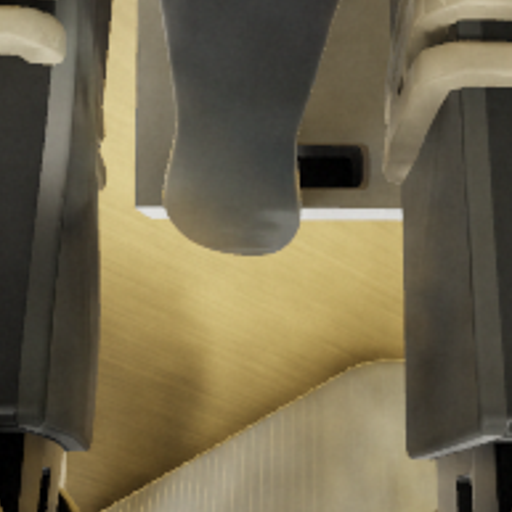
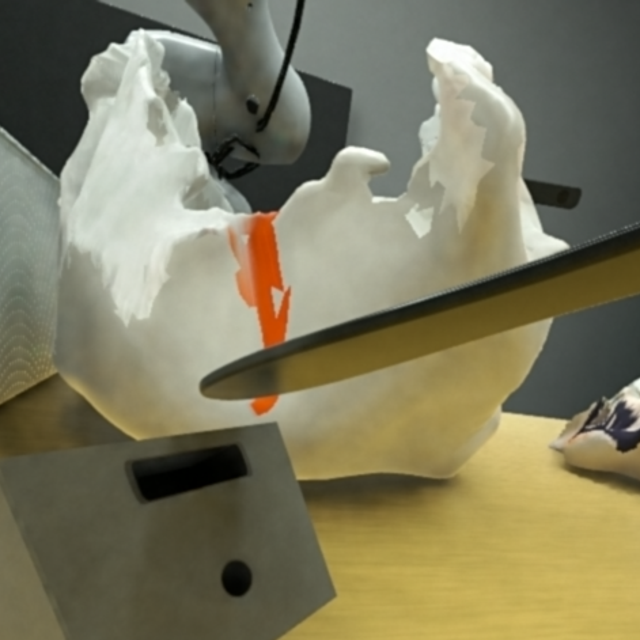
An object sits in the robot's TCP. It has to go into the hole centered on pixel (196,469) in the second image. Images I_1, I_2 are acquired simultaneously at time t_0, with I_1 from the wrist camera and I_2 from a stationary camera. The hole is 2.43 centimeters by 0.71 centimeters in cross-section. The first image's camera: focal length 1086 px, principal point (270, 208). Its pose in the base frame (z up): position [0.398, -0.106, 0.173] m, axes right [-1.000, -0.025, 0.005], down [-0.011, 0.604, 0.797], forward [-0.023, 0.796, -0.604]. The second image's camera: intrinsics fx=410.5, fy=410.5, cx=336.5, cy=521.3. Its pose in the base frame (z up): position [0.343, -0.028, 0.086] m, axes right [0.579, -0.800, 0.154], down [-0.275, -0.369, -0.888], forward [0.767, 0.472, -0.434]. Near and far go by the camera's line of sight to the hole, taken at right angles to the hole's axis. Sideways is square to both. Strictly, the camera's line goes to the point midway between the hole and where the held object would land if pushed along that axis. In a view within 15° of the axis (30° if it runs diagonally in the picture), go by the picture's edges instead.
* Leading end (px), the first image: (231, 248)
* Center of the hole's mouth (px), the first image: (291, 166)
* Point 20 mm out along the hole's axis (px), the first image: (296, 153)
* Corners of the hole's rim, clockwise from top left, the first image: (219, 144), (362, 145), (362, 187), (218, 186)
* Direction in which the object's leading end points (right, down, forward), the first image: [-0.05, 0.25, 0.97]
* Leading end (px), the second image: (214, 395)
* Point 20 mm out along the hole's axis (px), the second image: (262, 436)
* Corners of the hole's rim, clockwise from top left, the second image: (128, 462), (238, 443), (249, 474), (144, 502)
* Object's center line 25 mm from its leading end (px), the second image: (302, 367)
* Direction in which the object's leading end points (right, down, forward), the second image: [-0.78, 0.00, 0.62]
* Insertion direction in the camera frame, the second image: [-0.75, 0.19, 0.63]
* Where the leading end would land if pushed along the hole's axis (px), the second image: (212, 395)
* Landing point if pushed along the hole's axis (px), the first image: (231, 248)
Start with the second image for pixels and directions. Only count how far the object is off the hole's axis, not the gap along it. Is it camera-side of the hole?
No.
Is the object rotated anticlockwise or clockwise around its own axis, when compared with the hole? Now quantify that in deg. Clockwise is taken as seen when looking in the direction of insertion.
9° clockwise
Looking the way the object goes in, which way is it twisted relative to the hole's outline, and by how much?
Clockwise, 9°
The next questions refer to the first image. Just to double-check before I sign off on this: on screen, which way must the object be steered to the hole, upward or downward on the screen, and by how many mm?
Upward, 14.0 mm
